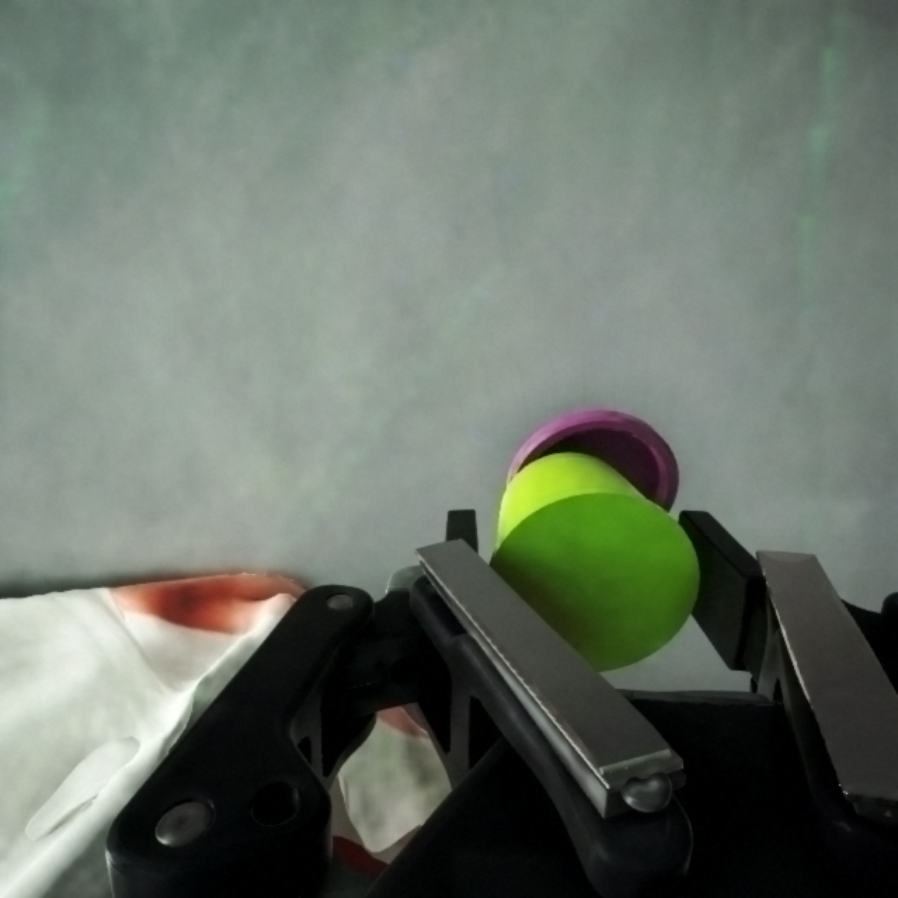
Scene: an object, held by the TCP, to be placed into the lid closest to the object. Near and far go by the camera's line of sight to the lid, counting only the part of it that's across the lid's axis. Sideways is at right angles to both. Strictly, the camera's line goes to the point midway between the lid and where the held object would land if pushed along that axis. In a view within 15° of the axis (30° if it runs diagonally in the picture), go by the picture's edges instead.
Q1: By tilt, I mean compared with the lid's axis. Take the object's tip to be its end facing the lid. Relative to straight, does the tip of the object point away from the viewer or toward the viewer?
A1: away

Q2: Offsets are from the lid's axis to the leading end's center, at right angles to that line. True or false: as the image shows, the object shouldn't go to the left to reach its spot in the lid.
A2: True
